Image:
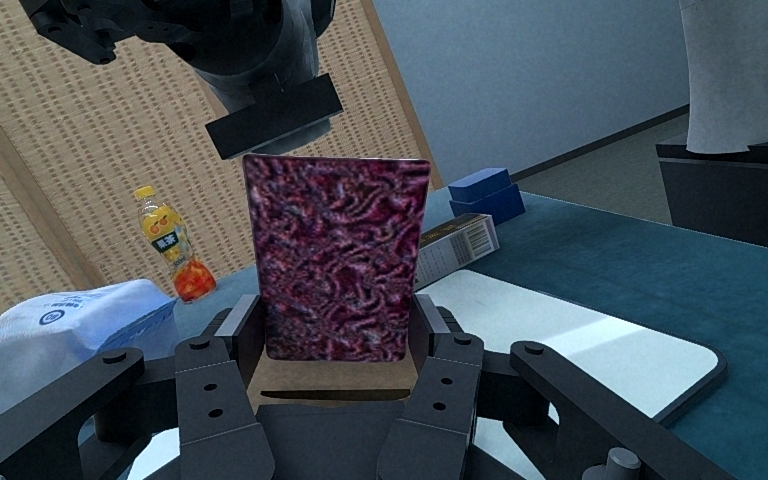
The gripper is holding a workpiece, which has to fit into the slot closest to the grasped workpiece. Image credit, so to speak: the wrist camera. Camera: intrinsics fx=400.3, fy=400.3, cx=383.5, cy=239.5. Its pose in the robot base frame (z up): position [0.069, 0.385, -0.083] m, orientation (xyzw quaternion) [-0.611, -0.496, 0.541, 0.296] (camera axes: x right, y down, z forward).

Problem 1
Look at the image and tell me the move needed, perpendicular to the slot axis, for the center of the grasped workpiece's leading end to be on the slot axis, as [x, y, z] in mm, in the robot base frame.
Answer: [8.5, 0.8, -1.5]
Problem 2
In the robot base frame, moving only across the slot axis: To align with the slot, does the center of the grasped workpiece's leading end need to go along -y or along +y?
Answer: +y
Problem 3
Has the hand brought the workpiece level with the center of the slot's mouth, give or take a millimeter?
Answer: No
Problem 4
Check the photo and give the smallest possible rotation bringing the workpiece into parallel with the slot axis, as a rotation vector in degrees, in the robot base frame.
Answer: [2, -7, 3]
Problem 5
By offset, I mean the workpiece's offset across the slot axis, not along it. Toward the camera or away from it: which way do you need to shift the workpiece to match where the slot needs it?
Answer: Toward
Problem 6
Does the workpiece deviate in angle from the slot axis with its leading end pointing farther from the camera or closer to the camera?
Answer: Farther
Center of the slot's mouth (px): (336, 395)
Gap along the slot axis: 10.4 mm
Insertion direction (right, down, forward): [-0.05, 0.91, 0.40]
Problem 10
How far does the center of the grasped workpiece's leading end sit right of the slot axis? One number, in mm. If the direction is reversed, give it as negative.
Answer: 0.3
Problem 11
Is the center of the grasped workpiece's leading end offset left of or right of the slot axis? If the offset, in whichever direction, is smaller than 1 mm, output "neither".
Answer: neither
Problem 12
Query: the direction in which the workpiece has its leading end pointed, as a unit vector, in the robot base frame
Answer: [-0.26, -0.44, -0.86]
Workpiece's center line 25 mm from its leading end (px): (337, 315)
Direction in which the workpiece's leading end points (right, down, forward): [-0.07, 0.85, 0.53]
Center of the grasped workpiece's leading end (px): (337, 360)
